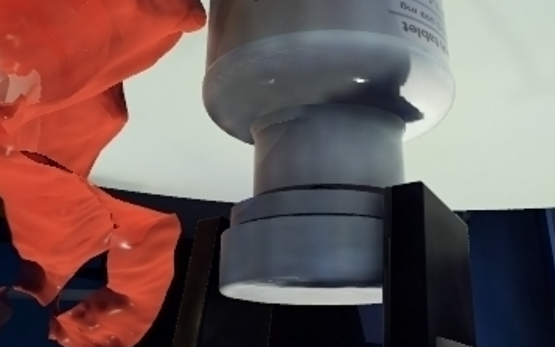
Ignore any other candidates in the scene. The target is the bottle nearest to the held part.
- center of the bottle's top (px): (329, 202)
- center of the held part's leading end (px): (319, 213)
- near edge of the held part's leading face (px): (318, 189)
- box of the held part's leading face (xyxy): [231, 189, 410, 231]
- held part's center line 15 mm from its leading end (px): (322, 291)
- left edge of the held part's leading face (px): (231, 213)
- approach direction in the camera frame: [0.02, -0.90, 0.43]
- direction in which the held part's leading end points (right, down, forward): [0.01, -0.89, 0.46]
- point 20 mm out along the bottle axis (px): (332, 305)
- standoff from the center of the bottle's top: 2.6 mm
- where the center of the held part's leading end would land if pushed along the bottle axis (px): (319, 200)

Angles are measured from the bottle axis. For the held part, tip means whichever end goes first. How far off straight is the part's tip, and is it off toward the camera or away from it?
1.9°, away from the camera

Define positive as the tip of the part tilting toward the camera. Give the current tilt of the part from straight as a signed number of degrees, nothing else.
-1.9
